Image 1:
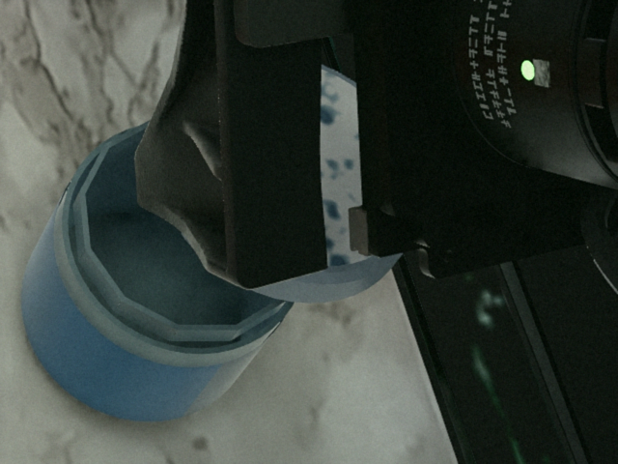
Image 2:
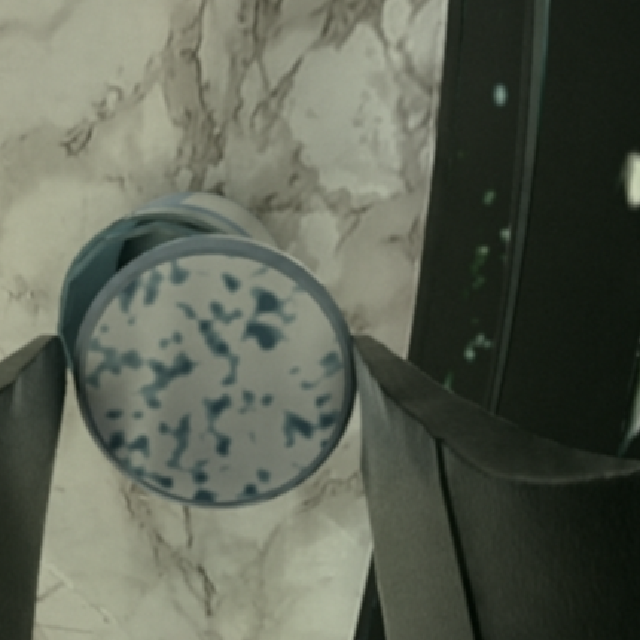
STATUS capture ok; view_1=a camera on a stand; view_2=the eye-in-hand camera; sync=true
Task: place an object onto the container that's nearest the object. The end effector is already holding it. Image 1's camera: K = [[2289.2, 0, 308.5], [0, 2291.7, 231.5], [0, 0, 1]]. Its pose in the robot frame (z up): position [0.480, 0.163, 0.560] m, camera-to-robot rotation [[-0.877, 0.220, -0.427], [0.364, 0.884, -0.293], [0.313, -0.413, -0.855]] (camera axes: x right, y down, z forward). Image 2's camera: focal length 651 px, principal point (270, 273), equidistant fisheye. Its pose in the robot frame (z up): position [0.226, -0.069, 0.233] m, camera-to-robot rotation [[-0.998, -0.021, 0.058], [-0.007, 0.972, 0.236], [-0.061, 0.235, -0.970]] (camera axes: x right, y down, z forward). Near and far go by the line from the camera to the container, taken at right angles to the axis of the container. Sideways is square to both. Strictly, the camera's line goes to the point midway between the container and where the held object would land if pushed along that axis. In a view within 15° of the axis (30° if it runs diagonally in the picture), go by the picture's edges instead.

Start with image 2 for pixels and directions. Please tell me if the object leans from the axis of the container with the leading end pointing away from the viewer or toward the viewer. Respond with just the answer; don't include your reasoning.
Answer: Away
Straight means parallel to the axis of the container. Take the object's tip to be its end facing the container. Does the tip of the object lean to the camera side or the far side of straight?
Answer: It leans to the far side, by 7°.
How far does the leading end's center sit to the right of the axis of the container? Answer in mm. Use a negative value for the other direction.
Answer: 16.9
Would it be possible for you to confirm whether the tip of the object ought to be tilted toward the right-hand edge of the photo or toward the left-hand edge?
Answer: It ought to be tilted toward the right-hand edge.
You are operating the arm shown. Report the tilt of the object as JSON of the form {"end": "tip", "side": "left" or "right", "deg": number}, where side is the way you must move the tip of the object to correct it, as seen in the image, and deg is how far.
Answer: {"end": "tip", "side": "right", "deg": 2}
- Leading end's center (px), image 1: (284, 185)
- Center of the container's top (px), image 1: (195, 222)
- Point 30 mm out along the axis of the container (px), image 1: (230, 168)
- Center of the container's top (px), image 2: (158, 335)
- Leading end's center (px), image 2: (216, 370)
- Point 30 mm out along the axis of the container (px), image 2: (128, 378)
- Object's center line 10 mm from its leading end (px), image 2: (214, 383)
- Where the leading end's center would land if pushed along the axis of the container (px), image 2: (225, 346)
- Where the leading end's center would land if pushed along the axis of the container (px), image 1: (263, 215)
